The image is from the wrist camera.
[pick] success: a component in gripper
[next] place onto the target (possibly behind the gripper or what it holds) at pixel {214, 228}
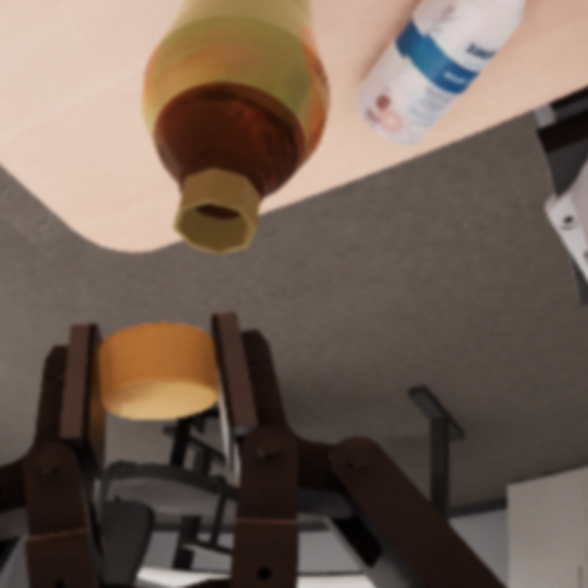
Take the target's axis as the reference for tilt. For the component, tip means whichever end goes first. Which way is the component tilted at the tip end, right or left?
Left
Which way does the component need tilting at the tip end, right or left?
Right
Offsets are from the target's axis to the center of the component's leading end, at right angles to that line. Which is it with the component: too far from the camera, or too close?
Too far from the camera, 5.4 mm.
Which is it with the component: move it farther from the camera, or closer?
Move it closer to the camera, 5.4 mm.
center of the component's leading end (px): (156, 347)
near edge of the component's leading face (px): (161, 320)
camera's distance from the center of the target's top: 18.1 cm
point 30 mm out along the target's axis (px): (198, 312)
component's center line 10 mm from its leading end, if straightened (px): (148, 379)
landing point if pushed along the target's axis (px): (182, 233)
